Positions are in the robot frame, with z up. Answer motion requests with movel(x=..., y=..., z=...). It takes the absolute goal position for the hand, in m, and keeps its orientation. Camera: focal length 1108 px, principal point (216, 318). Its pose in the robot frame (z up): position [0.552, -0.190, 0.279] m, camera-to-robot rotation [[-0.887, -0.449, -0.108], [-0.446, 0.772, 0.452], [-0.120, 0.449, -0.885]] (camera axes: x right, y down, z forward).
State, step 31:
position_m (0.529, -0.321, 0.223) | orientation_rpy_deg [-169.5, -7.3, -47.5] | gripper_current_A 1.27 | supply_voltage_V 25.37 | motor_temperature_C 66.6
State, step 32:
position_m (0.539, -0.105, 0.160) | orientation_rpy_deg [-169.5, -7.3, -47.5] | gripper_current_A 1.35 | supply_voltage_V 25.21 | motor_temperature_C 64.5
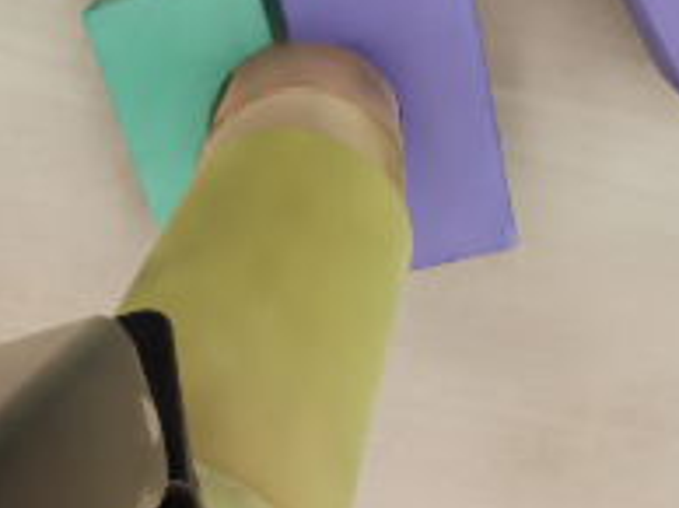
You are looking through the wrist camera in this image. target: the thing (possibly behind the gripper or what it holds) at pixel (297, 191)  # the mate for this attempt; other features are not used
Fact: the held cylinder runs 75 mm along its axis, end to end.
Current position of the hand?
(0.539, -0.105, 0.160)
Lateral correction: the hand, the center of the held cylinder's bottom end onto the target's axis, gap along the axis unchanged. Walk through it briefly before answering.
Now at (0.539, -0.105, 0.160)
Move by (0.000, 0.002, 0.000)
x: 0.539 + 0.000 = 0.539
y: -0.105 + 0.002 = -0.103
z: 0.160 + 0.000 = 0.160
Answer: movel(x=0.539, y=-0.103, z=0.160)
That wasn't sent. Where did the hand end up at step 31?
(0.529, -0.321, 0.223)
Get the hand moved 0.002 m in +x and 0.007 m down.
movel(x=0.541, y=-0.105, z=0.153)
